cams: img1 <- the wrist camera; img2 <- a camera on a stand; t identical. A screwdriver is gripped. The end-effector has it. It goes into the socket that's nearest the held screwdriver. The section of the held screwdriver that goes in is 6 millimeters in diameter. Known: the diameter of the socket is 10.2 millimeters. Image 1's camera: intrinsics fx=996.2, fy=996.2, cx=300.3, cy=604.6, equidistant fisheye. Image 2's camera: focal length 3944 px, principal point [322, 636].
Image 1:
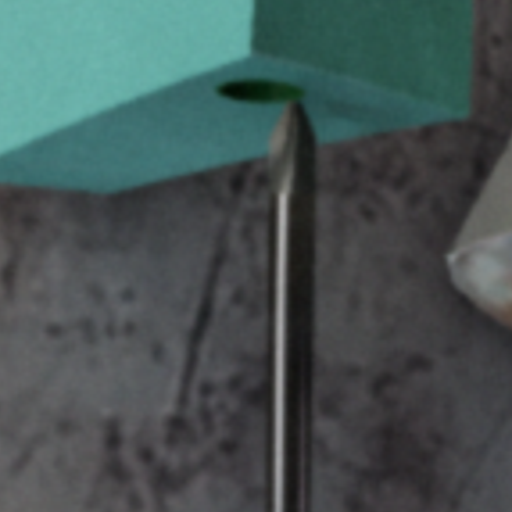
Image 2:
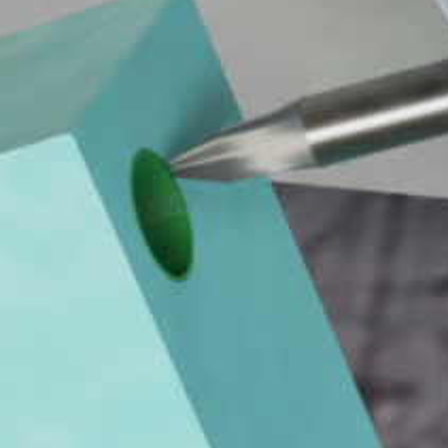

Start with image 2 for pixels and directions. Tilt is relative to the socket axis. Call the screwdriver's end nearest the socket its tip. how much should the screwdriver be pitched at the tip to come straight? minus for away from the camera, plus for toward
-6.1°
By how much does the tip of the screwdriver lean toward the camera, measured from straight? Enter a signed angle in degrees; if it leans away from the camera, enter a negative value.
6.1°
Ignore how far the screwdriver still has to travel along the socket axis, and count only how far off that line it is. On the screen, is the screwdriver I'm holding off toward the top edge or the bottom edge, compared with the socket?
top
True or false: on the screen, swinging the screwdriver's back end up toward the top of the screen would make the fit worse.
False
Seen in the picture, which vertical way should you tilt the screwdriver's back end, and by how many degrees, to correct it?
Up, 2.2°
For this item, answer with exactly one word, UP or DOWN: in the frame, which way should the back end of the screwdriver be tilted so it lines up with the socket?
UP
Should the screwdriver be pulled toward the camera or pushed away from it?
pulled
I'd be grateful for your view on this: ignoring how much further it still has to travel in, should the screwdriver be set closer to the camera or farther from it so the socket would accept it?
closer
